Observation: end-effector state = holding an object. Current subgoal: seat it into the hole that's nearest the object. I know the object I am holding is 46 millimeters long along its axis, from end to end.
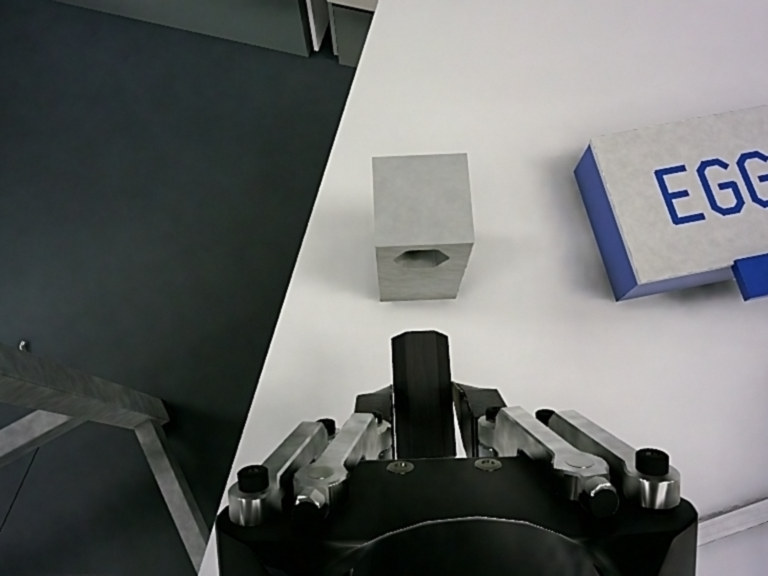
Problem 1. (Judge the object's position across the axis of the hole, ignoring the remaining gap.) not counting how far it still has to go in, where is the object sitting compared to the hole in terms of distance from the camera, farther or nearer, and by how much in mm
nearer, 9.1 mm
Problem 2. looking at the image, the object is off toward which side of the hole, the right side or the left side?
the left side
